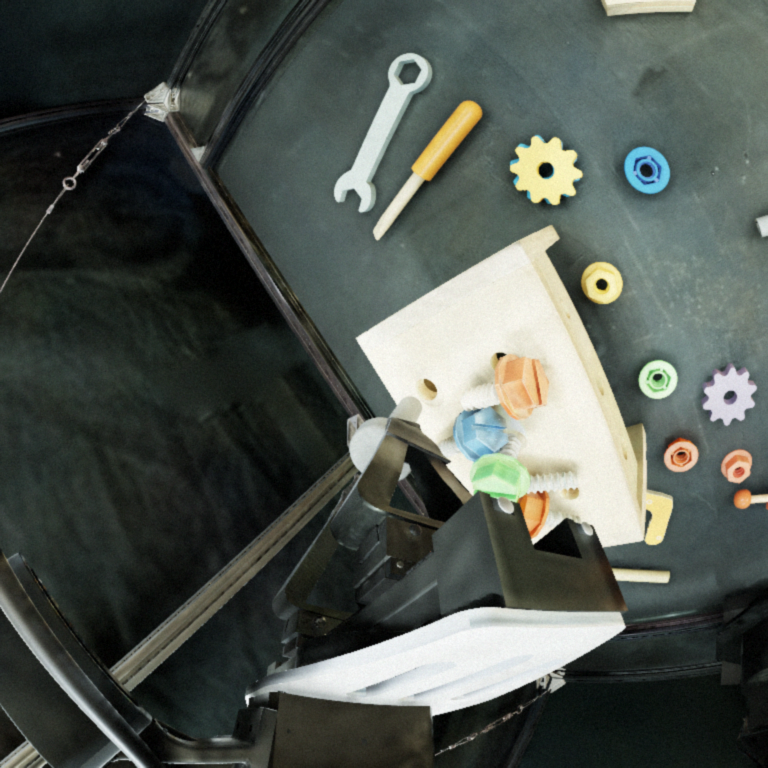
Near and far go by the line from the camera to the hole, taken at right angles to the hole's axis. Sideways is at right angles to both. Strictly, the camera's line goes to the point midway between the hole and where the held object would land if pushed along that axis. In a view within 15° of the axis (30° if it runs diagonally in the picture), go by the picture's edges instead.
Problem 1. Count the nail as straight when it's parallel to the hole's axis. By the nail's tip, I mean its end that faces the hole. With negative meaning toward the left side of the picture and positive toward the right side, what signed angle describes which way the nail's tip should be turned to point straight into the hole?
+6°
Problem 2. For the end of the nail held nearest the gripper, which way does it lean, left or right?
right
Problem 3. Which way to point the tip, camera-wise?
Toward the camera.
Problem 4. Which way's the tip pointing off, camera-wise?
Away from the camera.
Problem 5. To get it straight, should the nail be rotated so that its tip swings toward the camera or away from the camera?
Toward the camera
